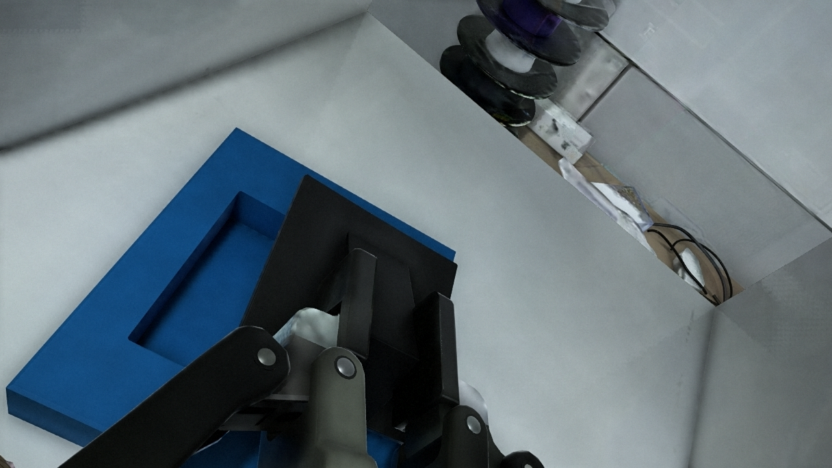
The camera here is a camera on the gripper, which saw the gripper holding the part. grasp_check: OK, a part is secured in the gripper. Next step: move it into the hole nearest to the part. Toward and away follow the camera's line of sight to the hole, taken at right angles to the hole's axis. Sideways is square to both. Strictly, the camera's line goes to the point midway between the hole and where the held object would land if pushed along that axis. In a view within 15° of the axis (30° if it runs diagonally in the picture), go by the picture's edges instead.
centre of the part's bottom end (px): (354, 310)
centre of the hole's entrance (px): (283, 303)
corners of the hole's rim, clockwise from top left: (239, 190), (398, 277), (337, 441), (126, 338)
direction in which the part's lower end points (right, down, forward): [-0.59, 0.34, 0.74]
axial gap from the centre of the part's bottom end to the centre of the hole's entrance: 13.8 mm
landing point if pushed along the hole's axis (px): (339, 330)
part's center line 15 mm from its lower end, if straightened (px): (373, 286)
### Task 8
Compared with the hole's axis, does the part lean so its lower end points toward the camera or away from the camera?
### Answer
away
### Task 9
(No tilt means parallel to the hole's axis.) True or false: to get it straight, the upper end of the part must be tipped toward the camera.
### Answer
False
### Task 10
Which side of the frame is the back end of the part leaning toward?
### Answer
Right
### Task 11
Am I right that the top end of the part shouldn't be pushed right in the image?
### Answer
Yes
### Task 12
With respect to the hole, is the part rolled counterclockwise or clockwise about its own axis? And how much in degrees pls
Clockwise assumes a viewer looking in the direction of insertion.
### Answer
9° counterclockwise
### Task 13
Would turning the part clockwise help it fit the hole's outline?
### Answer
Yes.
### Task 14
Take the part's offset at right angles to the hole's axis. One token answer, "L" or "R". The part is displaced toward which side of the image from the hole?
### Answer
R
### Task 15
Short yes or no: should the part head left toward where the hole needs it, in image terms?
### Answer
Yes
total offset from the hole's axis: 20.7 mm
